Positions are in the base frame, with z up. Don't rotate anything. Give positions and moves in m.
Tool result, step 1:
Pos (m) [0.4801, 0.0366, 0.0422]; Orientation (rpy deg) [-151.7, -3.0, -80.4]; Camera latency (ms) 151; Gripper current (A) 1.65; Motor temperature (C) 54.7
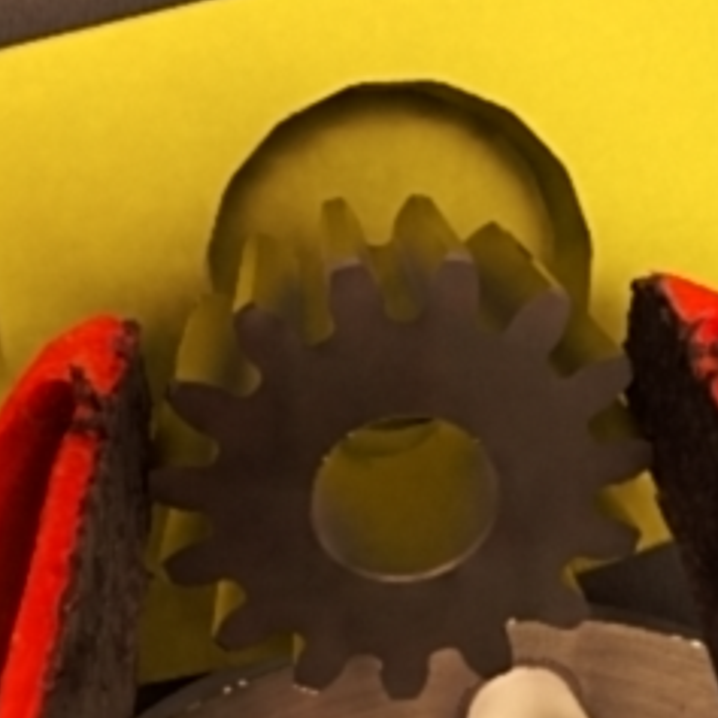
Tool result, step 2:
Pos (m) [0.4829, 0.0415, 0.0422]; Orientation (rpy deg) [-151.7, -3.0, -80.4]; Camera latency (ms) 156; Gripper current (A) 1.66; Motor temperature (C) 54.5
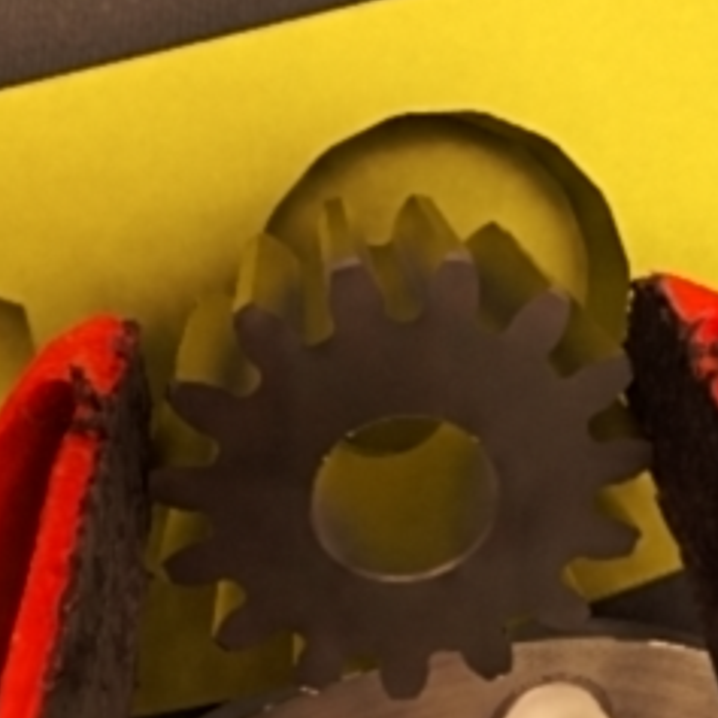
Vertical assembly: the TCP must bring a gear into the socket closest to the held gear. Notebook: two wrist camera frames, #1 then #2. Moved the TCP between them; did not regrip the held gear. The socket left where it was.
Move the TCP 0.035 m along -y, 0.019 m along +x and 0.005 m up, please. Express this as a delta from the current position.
[0.0190, -0.0350, 0.0050]

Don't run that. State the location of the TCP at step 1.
[0.4801, 0.0366, 0.0422]
